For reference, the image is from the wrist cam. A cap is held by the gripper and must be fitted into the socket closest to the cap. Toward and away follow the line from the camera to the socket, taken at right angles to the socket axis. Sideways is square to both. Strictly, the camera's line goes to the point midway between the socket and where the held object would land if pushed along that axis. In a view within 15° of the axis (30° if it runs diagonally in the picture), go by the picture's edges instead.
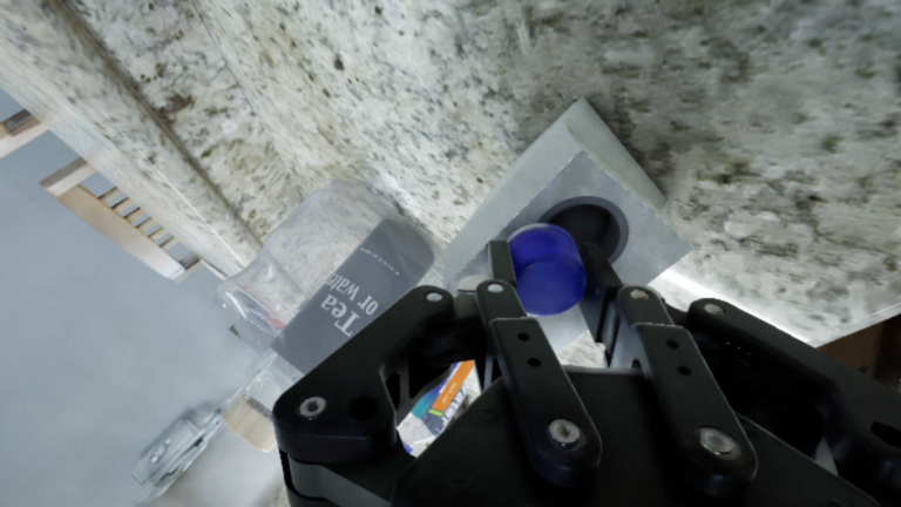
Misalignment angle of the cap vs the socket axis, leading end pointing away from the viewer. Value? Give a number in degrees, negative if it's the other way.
+1

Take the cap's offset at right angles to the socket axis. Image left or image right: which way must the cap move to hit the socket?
Image right

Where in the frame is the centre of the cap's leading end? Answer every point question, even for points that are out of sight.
(538, 255)

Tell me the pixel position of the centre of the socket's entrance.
(579, 239)

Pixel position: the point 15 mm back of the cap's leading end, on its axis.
(543, 276)

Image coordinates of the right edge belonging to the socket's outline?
(619, 226)

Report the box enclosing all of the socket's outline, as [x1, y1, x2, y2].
[539, 204, 620, 271]

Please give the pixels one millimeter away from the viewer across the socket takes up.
2.0

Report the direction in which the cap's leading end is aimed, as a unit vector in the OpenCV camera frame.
[0.05, -0.52, 0.85]

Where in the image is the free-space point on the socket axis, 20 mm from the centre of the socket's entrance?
(591, 267)

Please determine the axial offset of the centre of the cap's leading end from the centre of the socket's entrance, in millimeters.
1.8

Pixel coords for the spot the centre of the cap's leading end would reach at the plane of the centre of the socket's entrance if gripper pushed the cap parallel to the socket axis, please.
(537, 253)
